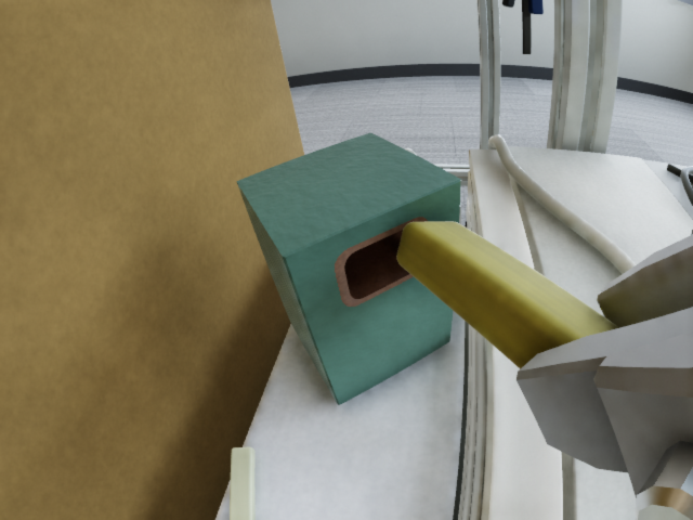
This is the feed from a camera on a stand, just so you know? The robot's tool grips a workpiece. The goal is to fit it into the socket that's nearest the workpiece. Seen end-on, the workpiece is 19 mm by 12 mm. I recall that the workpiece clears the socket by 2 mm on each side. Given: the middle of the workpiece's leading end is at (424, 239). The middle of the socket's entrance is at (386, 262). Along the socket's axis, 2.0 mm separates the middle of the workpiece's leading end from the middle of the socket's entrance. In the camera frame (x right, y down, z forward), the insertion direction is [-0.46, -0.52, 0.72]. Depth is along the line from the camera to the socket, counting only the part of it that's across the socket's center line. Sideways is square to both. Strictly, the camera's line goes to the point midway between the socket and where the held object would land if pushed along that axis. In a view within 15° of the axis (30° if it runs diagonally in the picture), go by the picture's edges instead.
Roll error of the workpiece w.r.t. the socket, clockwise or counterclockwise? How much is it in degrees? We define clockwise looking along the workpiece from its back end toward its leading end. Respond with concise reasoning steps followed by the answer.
Across its leading end, its midline runs from (419, 258) to (429, 219)
Matched to the socket, that would run from (425, 256) to (422, 221)
So it's rolled about 23° clockwise
Answer: 23 degrees clockwise
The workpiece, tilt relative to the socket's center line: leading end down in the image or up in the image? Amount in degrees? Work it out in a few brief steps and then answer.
Leading end at (424, 239)
30 mm back along its center line: (510, 301)
If it were straight, that would be at (508, 309)
The difference has a component of 7.0 px up in the image
At about 4.79 px/mm, that's 7.0 / 4.79 = 1.5 mm
Its back end leans asin(1.5 / 30) = 3° that way, so its leading end points down in the image
Answer: 3 degrees down
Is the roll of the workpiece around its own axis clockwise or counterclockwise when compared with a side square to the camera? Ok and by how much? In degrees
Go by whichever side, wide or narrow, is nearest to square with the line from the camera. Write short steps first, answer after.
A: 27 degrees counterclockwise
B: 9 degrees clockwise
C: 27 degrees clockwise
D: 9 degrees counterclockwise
Across its leading end, its midline runs from (419, 258) to (429, 219)
Square to the camera, that would run from (412, 257) to (436, 221)
So it's rolled about 27° counterclockwise
Answer: A
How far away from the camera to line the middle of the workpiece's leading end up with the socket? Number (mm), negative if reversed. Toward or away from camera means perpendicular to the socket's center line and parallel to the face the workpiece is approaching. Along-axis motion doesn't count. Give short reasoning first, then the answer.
Leading end at (424, 239), socket at (386, 262)
Gap along the axis ≈ 2.0 mm
Pushed straight in, it lands at (419, 235)
Its miss has a component of 7.1 px farther from the camera
Scale that way ≈ 2.51 px/mm
Offset = 7.1 / 2.51 = 2.8 mm
Answer: -2.8
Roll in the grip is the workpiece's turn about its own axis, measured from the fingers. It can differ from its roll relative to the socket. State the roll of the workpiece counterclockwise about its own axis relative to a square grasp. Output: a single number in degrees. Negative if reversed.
-21
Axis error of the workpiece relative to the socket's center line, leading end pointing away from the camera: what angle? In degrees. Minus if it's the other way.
4
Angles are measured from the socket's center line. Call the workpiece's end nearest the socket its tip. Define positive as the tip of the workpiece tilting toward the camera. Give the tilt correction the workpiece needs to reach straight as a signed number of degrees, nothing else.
4
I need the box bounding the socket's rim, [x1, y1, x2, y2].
[342, 221, 422, 303]
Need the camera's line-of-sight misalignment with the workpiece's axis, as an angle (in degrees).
47
